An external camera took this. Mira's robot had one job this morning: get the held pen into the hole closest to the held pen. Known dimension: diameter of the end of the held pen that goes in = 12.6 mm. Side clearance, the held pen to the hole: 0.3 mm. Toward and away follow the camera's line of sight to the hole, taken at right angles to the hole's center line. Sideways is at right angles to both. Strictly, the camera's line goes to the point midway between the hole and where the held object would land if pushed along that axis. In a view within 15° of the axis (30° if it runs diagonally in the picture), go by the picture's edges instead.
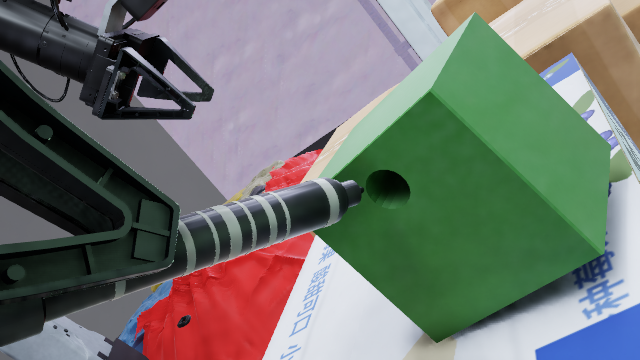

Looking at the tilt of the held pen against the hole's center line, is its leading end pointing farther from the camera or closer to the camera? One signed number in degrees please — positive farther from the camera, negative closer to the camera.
1
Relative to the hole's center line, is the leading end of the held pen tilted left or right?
Right
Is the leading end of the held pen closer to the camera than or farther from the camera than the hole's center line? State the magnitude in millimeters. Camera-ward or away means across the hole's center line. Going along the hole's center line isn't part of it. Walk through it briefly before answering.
Leading end at [363, 189], hole at [387, 189]
Gap along the axis ≈ 9.3 mm
Pushed straight in, it lands at [373, 171]
Its miss has a component of 8.5 px closer to the camera
Scale that way ≈ 2.8 px/mm
Offset = 8.5 / 2.8 = 3.0 mm
So: Closer, 3.0 mm
